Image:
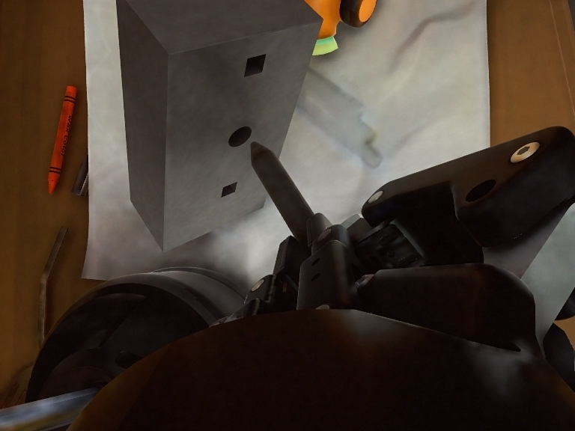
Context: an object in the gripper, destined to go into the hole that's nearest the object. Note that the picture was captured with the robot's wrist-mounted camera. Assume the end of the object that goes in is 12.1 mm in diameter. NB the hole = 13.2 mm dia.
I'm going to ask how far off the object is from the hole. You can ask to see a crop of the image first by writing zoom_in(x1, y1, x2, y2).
zoom_in(210, 100, 330, 220)
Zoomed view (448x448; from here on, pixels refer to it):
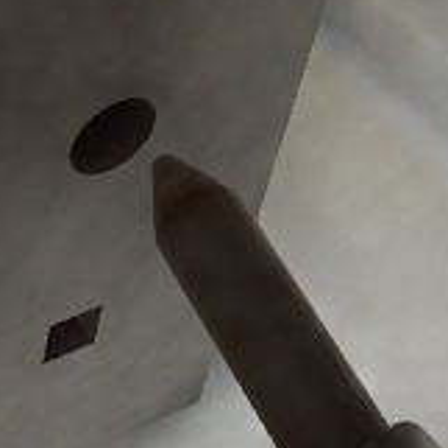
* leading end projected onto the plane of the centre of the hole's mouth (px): (125, 117)

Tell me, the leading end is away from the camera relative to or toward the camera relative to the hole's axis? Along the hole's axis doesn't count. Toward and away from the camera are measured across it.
toward

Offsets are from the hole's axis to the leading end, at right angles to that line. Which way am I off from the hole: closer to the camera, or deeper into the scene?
Closer to the camera.

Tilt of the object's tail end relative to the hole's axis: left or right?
left

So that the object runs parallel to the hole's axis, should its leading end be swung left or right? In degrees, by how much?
left, 5 deg
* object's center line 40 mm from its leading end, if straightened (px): (344, 388)

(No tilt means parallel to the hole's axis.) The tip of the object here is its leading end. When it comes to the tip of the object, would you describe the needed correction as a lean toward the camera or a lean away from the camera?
Toward
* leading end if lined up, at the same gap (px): (148, 181)
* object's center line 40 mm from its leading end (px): (296, 378)
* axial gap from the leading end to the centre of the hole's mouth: 8.5 mm
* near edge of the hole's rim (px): (95, 115)
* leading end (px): (161, 161)
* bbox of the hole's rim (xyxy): [69, 97, 155, 175]

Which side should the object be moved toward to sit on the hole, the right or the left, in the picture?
left

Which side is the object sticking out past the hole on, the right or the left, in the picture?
right
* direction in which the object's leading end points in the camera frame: [-0.43, -0.71, 0.56]
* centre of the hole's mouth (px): (113, 137)
